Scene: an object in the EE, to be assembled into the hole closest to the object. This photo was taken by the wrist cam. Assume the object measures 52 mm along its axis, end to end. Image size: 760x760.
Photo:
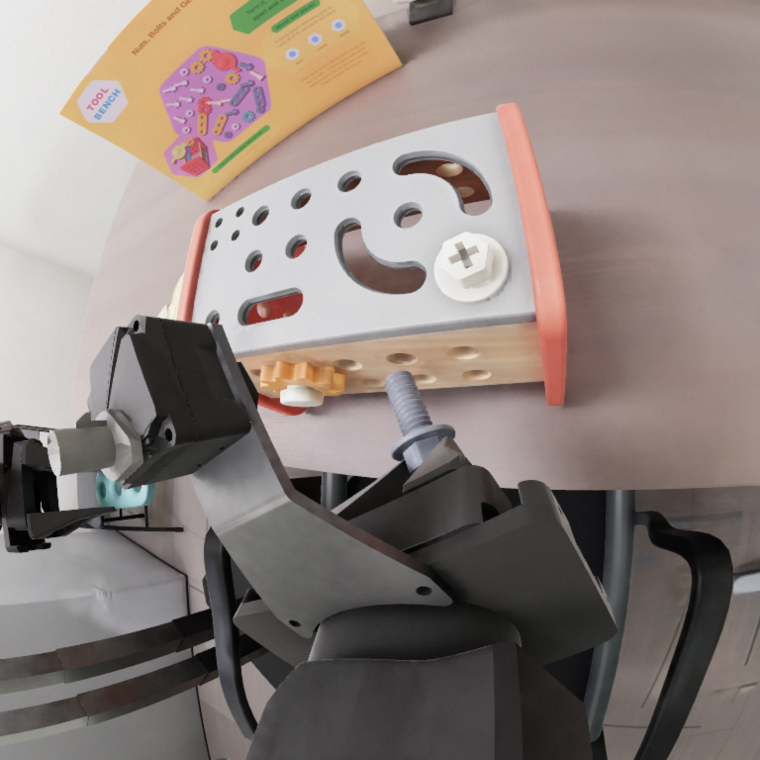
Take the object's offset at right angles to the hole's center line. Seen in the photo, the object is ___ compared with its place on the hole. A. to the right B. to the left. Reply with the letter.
B
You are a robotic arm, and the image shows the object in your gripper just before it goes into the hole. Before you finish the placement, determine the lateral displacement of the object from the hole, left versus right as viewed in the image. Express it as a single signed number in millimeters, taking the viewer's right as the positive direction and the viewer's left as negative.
-2 mm
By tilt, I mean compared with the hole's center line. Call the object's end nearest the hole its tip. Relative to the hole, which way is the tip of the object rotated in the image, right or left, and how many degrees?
Left, 22 degrees
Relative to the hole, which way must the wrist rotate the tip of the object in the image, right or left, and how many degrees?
Right, 22 degrees
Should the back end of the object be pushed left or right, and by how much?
Left, 22°
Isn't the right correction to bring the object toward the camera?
No
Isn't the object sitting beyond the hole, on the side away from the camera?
No
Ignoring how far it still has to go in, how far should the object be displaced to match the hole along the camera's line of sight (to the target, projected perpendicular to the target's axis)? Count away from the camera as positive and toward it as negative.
+4 mm
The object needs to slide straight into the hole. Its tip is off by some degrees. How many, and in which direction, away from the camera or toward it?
15 degrees, away from the camera.
